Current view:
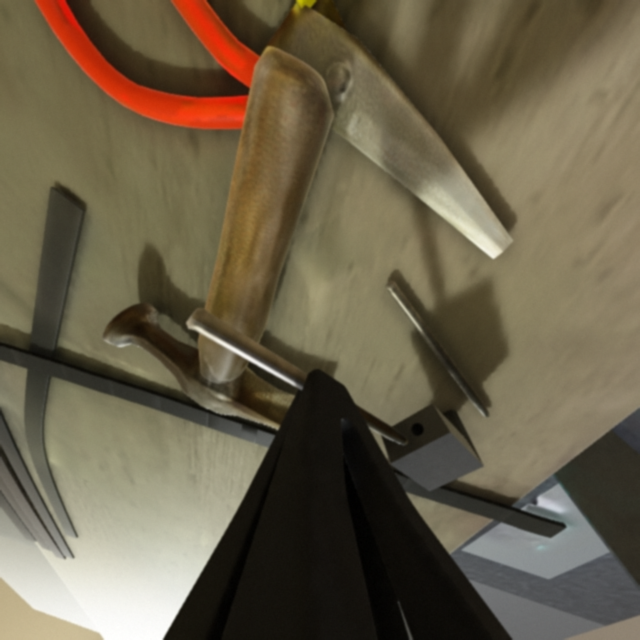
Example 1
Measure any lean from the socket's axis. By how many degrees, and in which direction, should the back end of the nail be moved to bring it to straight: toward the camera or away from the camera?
5°, away from the camera

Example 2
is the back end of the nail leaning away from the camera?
no

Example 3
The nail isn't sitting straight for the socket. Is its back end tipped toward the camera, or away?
Toward

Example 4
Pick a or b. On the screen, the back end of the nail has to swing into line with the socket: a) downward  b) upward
b

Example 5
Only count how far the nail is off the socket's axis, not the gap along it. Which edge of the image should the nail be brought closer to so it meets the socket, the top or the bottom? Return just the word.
top

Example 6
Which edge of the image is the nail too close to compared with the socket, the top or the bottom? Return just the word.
bottom

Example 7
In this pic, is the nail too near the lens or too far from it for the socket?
Too far
